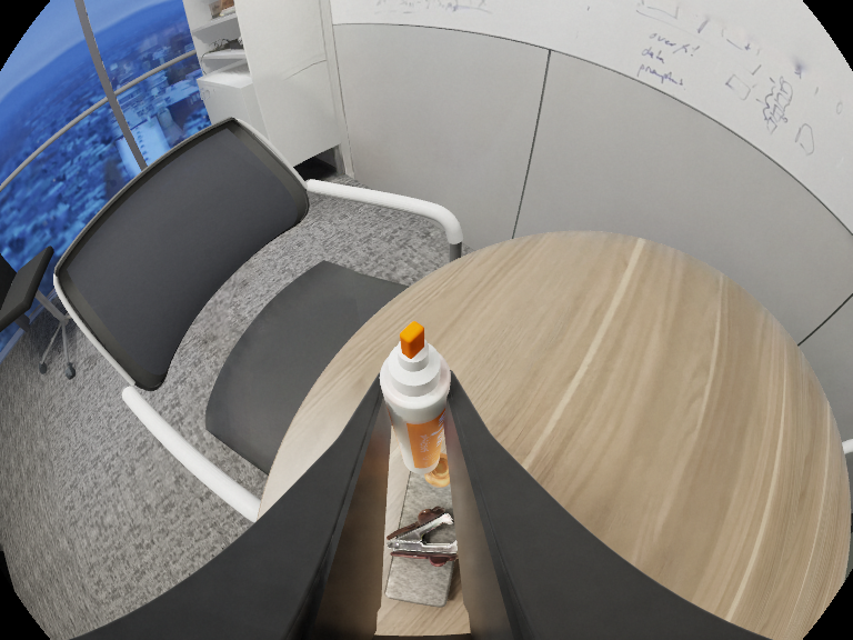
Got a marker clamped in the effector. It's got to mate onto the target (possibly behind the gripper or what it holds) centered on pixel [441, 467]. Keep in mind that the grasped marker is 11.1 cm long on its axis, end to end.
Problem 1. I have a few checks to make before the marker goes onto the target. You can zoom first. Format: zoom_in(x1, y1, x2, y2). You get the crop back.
zoom_in(370, 410, 490, 530)
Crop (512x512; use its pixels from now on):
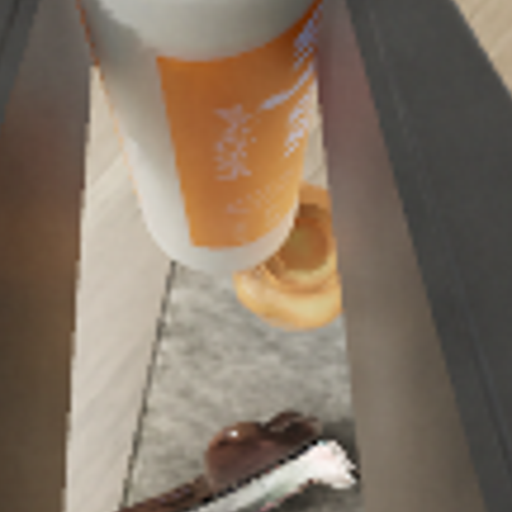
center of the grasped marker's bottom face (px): x=219, y=201
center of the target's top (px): x=304, y=244
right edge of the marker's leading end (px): x=296, y=200
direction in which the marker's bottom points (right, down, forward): [0.00, 0.58, 0.81]
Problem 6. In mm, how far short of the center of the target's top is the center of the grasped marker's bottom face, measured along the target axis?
Can't tell exactly from nearly end-on: about 0 to 14 mm. A side view would settle it.
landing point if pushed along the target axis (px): x=221, y=216
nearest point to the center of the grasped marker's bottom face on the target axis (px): x=306, y=230
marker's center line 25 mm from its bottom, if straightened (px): x=214, y=154
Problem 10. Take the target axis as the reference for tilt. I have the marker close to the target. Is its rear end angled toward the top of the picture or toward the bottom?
Top
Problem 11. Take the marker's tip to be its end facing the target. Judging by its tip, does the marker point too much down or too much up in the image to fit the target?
down
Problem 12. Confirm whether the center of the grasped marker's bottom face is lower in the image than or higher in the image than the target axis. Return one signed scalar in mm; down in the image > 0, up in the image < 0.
-3.6
